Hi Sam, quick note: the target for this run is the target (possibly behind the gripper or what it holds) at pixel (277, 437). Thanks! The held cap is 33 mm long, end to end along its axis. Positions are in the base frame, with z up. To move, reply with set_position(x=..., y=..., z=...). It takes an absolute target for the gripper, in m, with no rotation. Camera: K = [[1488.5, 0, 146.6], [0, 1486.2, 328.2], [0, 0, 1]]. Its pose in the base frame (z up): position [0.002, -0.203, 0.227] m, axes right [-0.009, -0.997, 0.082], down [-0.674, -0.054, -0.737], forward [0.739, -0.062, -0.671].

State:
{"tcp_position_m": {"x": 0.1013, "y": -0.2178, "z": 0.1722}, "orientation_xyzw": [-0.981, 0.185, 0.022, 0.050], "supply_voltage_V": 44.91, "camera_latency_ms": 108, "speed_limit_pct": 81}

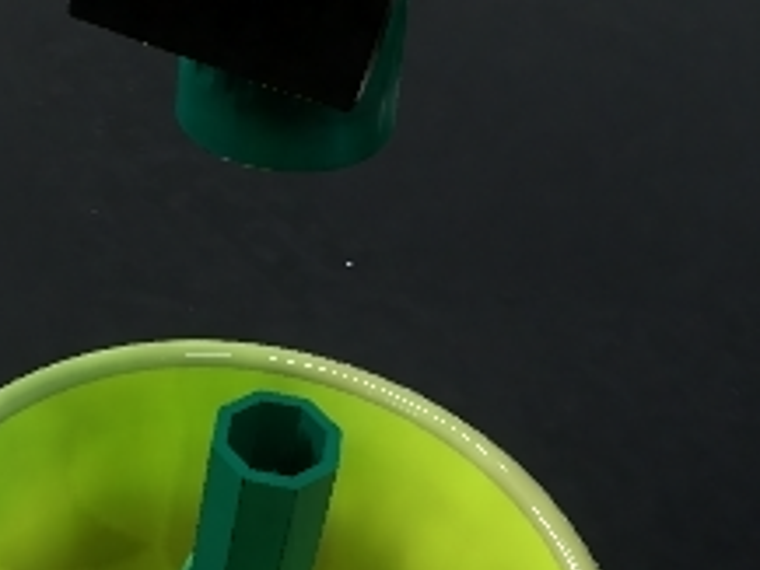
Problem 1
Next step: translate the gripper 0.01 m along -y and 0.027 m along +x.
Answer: set_position(x=0.1283, y=-0.2278, z=0.1722)

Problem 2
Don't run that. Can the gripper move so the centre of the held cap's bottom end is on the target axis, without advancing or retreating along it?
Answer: set_position(x=0.1013, y=-0.2223, z=0.1722)
